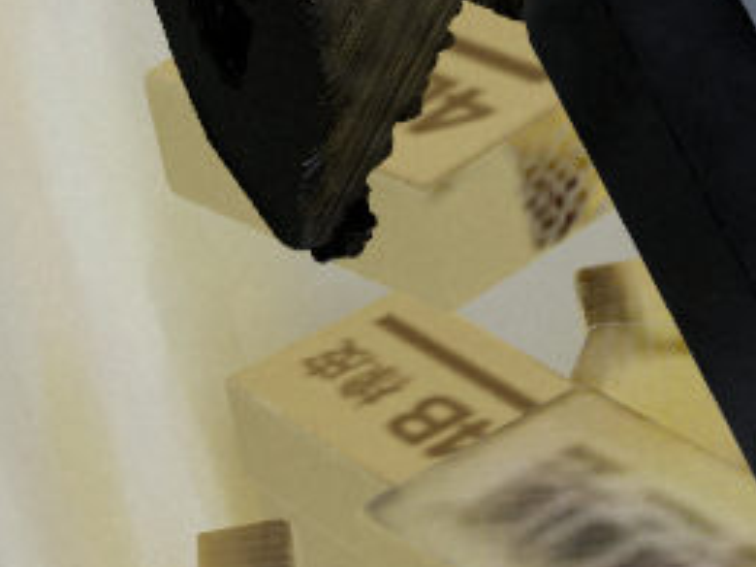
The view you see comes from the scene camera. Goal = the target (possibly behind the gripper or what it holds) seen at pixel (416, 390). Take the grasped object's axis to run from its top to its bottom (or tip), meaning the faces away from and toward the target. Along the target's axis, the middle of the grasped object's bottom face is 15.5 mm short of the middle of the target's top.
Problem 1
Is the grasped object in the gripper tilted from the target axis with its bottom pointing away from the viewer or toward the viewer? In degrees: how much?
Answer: 1° away
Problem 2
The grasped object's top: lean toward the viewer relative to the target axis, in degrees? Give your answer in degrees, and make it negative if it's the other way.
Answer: 1
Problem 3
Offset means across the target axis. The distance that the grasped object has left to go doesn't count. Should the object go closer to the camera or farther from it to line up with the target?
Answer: Closer
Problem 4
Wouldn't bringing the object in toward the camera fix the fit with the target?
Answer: Yes
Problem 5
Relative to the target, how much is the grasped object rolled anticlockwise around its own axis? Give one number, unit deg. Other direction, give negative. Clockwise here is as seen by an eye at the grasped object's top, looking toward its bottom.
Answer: 7
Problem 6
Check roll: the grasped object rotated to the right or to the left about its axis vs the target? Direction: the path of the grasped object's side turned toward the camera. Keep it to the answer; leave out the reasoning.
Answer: Right
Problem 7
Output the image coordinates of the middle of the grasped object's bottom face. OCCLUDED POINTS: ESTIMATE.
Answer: (407, 191)
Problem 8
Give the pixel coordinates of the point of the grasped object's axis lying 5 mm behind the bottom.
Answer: (395, 135)
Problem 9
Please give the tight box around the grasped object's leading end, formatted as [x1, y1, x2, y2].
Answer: [164, 72, 659, 322]
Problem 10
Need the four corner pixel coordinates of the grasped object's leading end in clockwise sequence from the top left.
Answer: (164, 195), (366, 72), (659, 187), (451, 322)
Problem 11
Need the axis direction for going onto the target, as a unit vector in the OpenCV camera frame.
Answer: [0.22, 0.85, 0.47]
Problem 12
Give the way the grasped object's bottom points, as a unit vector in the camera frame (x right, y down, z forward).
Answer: [0.23, 0.85, 0.48]
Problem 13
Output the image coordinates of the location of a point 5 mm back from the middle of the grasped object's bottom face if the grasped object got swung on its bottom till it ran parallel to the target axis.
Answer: (395, 134)
